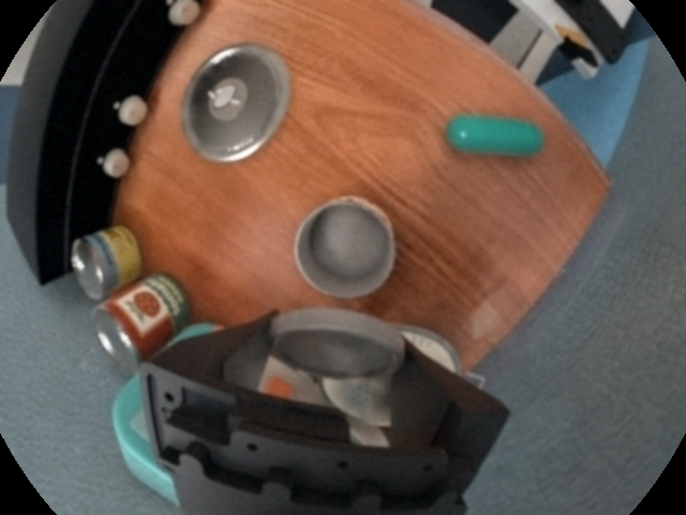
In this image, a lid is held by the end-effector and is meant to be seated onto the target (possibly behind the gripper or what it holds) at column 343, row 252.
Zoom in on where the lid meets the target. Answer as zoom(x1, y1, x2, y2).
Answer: zoom(200, 130, 510, 440)
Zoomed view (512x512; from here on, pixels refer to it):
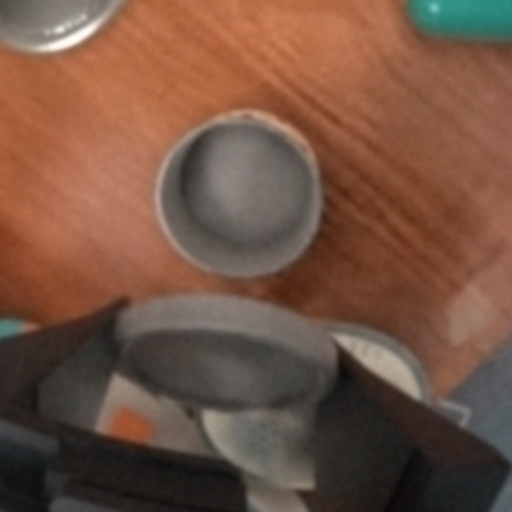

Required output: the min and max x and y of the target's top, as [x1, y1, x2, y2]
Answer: [155, 117, 323, 279]

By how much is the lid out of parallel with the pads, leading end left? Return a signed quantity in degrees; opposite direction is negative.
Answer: +1

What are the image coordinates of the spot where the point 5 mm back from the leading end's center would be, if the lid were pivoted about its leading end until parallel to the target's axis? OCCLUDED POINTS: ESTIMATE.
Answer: (222, 362)

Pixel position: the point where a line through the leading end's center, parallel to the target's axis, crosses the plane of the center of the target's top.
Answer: (242, 284)

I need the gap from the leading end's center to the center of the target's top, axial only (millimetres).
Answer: 45.5

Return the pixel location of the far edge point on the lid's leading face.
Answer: (202, 386)

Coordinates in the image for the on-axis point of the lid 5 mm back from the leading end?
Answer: (222, 367)

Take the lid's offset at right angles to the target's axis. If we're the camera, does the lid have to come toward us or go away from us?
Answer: toward us

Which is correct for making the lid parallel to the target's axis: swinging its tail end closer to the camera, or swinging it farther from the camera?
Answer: closer

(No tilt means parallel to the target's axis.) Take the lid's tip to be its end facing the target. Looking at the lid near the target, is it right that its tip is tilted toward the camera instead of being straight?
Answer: Yes

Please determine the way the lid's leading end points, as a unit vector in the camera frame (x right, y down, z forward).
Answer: [0.11, -0.72, 0.69]

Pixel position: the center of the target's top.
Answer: (237, 202)

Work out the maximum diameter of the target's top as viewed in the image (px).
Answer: 170

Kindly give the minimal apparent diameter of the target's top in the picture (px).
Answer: 161

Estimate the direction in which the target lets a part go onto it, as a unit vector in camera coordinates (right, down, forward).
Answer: [0.13, -0.30, 0.94]

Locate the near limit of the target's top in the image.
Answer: (263, 120)
